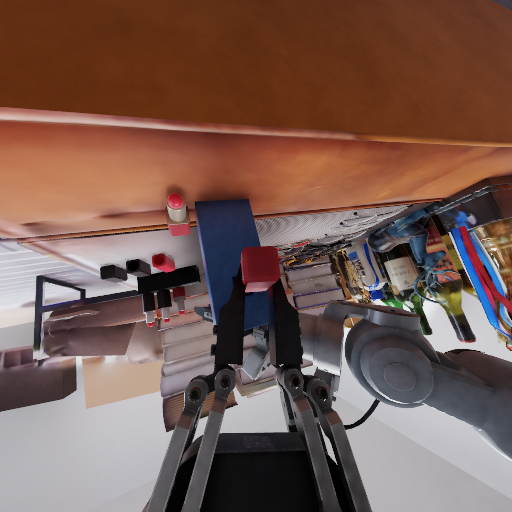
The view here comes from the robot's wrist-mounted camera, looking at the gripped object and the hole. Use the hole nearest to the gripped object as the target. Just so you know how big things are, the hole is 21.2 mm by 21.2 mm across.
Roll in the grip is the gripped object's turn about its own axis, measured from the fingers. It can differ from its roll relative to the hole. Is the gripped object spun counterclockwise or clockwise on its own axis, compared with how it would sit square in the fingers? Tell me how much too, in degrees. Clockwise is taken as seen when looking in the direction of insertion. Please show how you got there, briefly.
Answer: Across its leading end, its midline runs from [240, 279] to [266, 277]
Square in the fingers, that would run from [240, 277] to [266, 279]
So it's rolled about 7° counterclockwise
So: counterclockwise, 7°
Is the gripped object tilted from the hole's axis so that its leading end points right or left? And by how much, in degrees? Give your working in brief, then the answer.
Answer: Leading end at [253, 278]
30 mm back along its center line: [258, 269]
If it were straight, that would be at [266, 269]
The difference has a component of 8.4 px left
At about 1.5 px/mm, that's 8.4 / 1.5 = 5.6 mm
Its tail end leans asin(5.6 / 30) = 11° that way, so its leading end points right
So: right, 11°
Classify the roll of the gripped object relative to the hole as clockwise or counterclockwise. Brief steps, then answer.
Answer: Across its leading end, its midline runs from [240, 279] to [266, 277]
Matched to the hole, that would run from [241, 281] to [266, 275]
So it's rolled about 9° clockwise
So: clockwise
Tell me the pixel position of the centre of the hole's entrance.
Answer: [244, 284]
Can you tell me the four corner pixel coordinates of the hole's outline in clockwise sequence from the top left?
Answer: [231, 275], [253, 271], [258, 293], [236, 298]
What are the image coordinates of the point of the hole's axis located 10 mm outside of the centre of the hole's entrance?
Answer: [247, 282]
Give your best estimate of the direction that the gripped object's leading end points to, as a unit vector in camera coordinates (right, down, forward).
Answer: [-0.10, 0.30, 0.95]
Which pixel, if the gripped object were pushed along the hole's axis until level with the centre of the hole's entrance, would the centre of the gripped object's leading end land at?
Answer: [245, 284]
